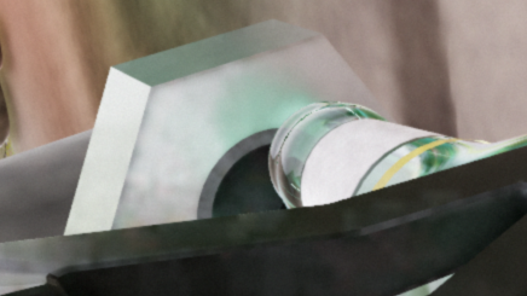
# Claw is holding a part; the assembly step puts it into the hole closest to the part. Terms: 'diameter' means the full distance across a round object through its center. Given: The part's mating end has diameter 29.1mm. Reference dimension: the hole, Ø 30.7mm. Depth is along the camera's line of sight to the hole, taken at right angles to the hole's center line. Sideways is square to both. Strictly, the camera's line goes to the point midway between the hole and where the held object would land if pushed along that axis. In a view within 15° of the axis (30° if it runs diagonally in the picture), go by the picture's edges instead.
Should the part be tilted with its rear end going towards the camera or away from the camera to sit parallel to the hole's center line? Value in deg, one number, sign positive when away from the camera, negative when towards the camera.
8

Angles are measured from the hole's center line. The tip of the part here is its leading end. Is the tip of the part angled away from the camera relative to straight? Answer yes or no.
yes

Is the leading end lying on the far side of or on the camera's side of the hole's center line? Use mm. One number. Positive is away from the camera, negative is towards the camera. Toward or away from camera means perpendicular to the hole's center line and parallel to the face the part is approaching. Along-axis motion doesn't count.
0.3
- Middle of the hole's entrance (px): (273, 206)
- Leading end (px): (320, 155)
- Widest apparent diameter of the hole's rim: 133 px
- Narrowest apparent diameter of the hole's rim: 111 px
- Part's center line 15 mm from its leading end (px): (345, 171)
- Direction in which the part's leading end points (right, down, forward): [-0.48, -0.20, 0.85]
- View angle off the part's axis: 25°
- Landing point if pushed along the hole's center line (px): (307, 148)
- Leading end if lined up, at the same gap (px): (286, 214)
